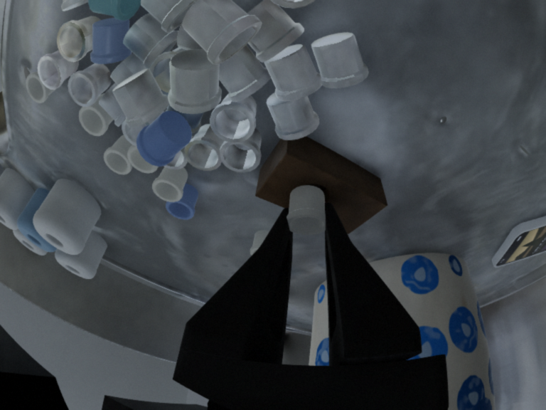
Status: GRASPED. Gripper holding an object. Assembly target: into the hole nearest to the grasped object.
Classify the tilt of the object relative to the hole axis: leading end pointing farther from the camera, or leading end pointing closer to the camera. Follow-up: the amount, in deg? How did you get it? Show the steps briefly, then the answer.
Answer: If it were straight, the object would be seen about 48° from end-on
It's seen about 55° from end-on
Its tail end leans 55 - 48 = 7° farther from the camera, so its leading end points closer to the camera
Final answer: 7° closer

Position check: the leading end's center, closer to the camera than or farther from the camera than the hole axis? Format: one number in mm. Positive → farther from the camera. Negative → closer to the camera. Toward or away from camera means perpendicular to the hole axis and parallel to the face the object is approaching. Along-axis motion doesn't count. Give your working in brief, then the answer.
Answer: Leading end at [307, 195], hole at [312, 196]
Gap along the axis ≈ 2.4 mm
Pushed straight in, it lands at [307, 191]
Its miss has a component of 5.1 px closer to the camera
Scale that way ≈ 1.36 px/mm
Offset = 5.1 / 1.36 = 3.7 mm
Final answer: -3.7
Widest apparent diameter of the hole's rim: 35 px
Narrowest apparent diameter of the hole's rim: 24 px
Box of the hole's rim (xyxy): [294, 183, 329, 207]
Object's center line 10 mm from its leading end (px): [307, 212]
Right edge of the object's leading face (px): [324, 194]
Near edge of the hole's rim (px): [312, 183]
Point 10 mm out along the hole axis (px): [312, 212]
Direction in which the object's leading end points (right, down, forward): [0.08, -0.84, 0.54]
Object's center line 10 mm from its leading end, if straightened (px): [307, 211]
